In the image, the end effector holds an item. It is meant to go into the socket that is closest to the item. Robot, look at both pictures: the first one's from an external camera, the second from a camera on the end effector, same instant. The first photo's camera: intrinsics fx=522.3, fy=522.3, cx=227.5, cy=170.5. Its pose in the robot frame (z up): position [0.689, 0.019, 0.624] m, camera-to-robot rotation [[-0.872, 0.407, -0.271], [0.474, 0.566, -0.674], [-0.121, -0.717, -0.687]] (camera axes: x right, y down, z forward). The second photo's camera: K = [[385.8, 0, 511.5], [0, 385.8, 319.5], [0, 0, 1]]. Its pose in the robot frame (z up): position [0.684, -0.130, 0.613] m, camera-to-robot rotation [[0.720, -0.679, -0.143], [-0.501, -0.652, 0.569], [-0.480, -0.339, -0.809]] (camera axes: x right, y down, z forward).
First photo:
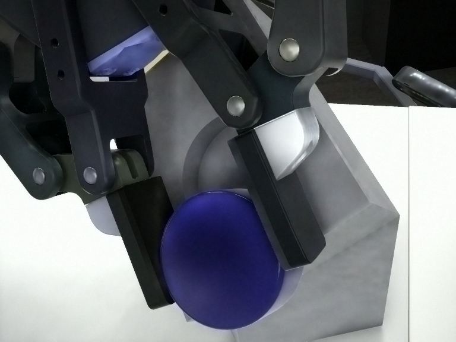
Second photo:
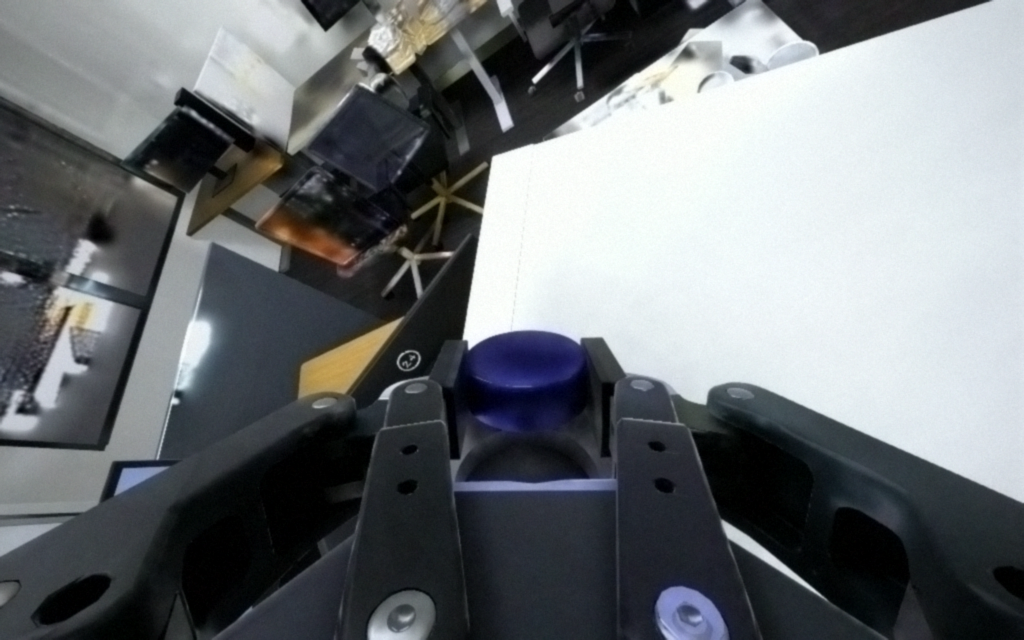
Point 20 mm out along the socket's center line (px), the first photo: (200, 158)
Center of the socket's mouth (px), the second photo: (527, 483)
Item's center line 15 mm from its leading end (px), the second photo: (525, 356)
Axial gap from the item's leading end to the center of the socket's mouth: 6.1 mm
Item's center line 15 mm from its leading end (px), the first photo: (218, 261)
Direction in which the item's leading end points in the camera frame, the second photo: [0.04, 0.92, 0.40]
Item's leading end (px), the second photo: (526, 395)
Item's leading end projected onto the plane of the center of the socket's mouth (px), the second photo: (526, 407)

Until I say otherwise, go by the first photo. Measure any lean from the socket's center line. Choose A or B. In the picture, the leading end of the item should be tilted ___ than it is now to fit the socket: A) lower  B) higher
A

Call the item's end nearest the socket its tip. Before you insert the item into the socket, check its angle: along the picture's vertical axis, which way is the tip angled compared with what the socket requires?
Up
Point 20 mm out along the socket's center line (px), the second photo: (526, 439)
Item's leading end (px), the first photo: (242, 253)
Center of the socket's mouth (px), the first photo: (234, 170)

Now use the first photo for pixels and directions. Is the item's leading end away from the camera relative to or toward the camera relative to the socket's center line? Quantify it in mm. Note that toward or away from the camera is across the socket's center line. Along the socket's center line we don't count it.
Toward, 13.6 mm

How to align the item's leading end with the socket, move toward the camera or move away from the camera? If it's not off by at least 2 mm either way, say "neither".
Away

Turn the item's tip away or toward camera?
toward

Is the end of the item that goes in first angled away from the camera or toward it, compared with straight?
away

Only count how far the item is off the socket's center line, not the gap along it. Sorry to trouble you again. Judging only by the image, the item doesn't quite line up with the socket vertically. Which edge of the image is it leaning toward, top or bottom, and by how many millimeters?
Bottom, 25.4 mm
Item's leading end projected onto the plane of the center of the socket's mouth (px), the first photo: (251, 254)
